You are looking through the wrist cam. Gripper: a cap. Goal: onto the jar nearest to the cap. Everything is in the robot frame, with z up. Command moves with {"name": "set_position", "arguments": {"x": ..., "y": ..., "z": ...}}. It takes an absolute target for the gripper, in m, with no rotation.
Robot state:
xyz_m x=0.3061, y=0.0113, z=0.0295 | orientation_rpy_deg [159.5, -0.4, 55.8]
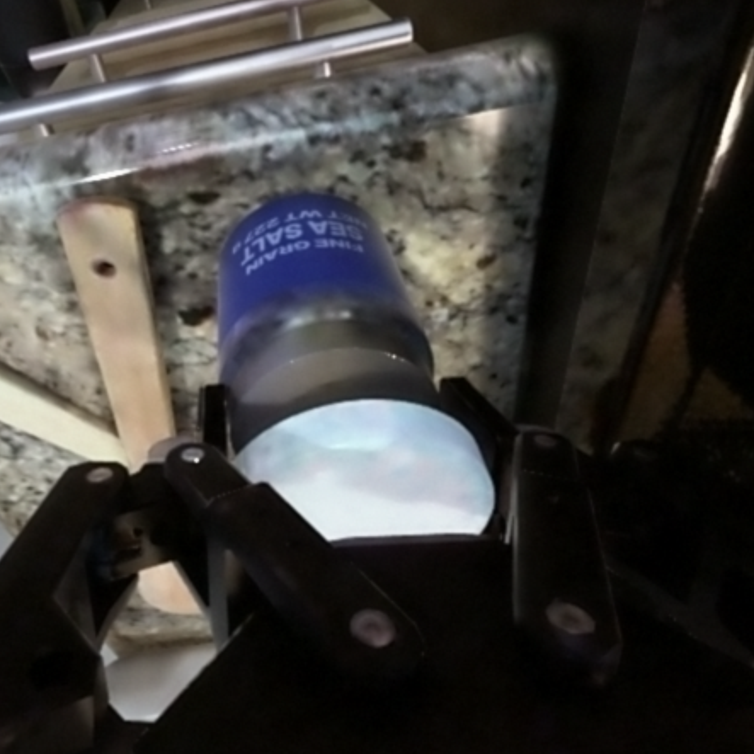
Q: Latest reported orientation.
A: [159.5, -0.4, 55.8]

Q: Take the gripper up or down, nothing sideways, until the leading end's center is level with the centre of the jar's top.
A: {"name": "set_position", "arguments": {"x": 0.3061, "y": 0.0113, "z": 0.0133}}

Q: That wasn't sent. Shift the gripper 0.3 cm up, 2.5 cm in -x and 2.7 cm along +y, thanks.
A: {"name": "set_position", "arguments": {"x": 0.2811, "y": 0.0383, "z": 0.0325}}
